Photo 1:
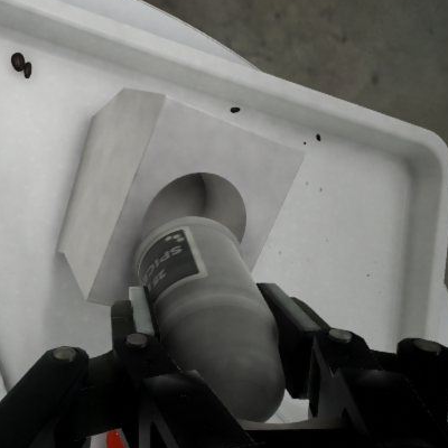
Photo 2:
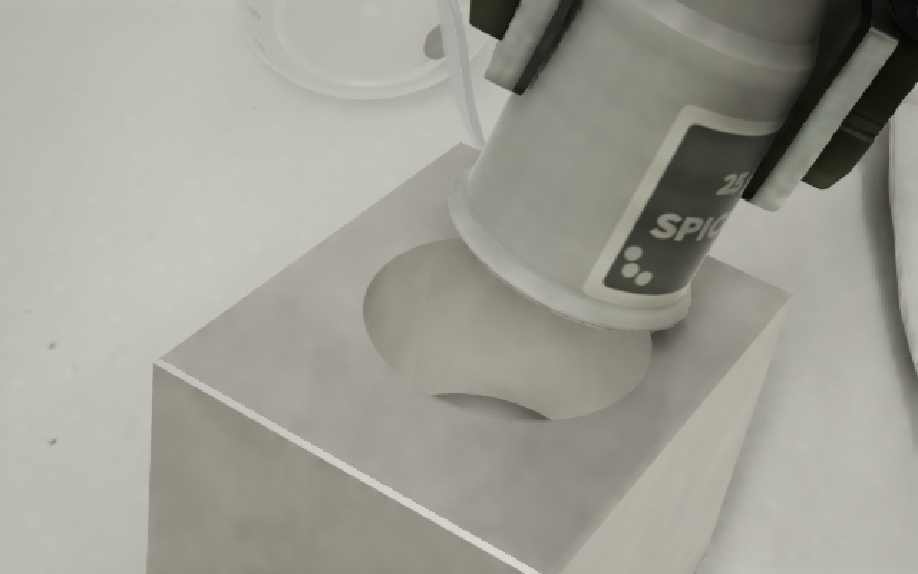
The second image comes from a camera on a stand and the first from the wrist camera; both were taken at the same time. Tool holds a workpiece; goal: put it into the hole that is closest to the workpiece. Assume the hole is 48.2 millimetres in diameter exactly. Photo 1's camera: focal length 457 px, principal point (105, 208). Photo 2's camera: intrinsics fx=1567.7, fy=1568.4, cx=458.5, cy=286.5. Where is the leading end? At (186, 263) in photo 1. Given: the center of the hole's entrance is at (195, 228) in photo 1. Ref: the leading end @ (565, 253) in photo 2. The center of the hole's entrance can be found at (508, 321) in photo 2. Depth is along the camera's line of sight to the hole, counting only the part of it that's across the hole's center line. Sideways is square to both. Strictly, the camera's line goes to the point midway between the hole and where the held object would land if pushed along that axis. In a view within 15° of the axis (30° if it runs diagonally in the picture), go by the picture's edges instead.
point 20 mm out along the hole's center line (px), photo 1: (218, 246)
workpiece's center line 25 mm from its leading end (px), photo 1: (199, 299)
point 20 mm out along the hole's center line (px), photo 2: (528, 223)
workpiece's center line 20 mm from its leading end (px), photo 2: (618, 157)
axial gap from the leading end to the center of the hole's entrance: 0.0076 m
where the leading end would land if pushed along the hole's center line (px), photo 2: (557, 289)
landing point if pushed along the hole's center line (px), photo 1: (179, 256)
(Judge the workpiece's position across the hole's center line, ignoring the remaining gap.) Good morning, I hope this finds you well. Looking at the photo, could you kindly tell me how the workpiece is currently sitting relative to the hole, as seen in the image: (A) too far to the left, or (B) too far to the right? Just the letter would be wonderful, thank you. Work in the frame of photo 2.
B
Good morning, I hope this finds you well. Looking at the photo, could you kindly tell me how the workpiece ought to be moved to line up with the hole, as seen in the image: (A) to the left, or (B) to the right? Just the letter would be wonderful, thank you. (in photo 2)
A
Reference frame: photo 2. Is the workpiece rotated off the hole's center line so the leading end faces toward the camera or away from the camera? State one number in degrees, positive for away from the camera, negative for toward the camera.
-6
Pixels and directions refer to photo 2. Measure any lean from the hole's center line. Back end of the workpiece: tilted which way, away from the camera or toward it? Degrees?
Away from the camera, 6°
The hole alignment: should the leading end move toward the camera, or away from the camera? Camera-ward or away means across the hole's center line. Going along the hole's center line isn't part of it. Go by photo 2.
toward
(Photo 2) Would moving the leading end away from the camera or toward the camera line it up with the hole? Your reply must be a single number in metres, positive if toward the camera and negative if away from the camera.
0.0118
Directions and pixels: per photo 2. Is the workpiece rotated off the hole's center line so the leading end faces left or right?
left
